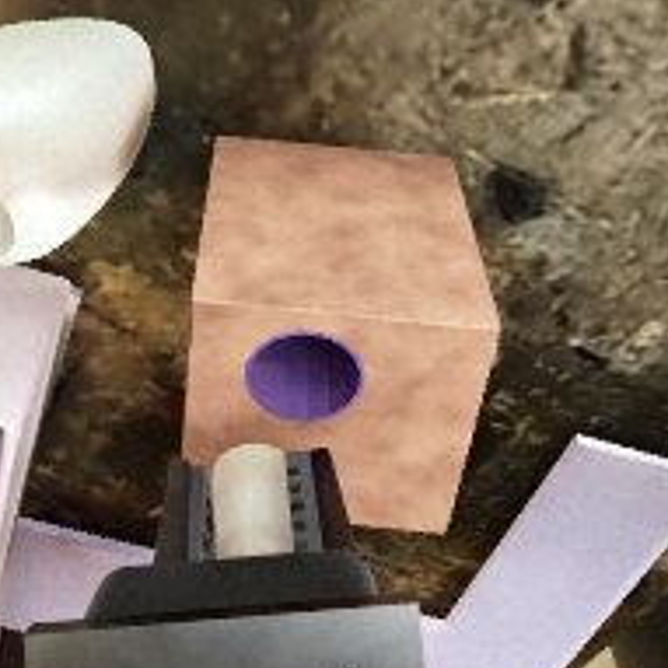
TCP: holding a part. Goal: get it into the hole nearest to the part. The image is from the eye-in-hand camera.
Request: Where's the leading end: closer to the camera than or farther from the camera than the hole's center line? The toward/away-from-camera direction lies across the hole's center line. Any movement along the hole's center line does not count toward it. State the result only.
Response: Farther
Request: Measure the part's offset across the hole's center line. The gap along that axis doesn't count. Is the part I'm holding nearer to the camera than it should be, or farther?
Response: It's farther than it should be.
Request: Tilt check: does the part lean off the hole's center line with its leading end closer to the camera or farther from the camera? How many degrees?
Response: Farther, 2.6 deg
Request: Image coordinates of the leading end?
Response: (254, 475)
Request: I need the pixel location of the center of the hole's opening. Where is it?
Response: (304, 377)
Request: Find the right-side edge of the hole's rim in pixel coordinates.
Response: (360, 379)
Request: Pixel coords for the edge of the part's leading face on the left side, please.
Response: (211, 475)
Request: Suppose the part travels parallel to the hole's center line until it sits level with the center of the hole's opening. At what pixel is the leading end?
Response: (256, 423)
